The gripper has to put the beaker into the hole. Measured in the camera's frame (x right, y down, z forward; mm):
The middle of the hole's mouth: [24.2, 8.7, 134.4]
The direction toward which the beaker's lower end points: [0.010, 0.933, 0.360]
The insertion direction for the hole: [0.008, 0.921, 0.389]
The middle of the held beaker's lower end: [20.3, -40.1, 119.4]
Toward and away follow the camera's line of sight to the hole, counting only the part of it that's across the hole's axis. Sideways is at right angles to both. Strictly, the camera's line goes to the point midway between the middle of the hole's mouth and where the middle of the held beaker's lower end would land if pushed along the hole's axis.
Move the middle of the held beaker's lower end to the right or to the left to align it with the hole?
right

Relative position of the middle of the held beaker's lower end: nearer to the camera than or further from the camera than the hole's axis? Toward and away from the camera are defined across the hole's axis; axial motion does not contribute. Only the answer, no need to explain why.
further

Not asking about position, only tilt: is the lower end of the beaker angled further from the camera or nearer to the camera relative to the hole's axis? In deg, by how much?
nearer, 2°
